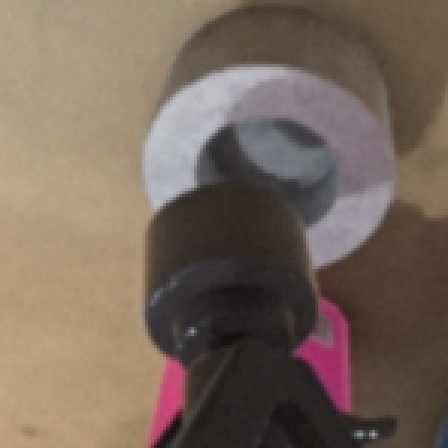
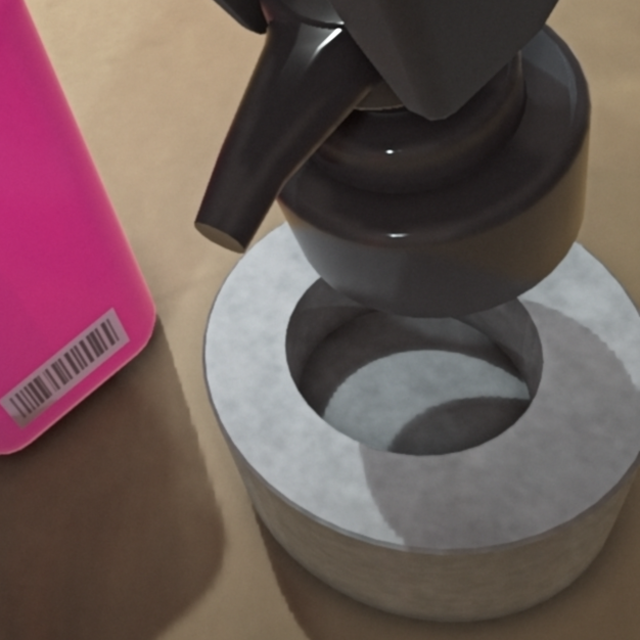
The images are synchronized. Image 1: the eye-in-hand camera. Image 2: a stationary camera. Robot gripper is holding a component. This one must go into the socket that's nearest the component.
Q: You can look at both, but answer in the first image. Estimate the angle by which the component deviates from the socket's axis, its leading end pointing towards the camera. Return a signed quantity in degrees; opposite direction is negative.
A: +3
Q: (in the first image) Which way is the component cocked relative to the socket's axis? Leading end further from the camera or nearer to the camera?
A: Nearer
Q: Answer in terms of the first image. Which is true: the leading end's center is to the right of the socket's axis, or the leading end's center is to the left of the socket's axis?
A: Left
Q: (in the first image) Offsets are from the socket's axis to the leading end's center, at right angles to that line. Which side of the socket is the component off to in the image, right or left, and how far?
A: Left, 7.4 mm
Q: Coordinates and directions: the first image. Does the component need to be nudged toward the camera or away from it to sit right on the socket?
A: Away from it
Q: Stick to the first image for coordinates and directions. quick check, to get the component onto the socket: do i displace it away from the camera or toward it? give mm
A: away from the camera, 1.4 mm
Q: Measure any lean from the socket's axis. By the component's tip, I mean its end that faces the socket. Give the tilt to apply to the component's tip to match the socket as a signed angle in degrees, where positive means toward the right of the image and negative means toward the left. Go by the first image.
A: +10°
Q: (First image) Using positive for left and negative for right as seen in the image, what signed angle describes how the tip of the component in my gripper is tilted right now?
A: 10°
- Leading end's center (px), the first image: [225, 245]
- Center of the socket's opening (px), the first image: [267, 179]
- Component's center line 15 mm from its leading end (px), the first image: [229, 295]
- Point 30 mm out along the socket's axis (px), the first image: [258, 257]
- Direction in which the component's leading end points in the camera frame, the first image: [-0.11, -0.59, 0.80]
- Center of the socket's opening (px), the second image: [405, 344]
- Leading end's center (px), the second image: [426, 197]
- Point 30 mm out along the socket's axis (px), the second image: [400, 234]
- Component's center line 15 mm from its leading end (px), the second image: [413, 138]
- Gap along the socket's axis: 29.1 mm
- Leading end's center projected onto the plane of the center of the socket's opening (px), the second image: [427, 308]
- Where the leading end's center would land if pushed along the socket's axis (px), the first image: [237, 170]
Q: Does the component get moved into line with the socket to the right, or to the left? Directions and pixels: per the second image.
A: left
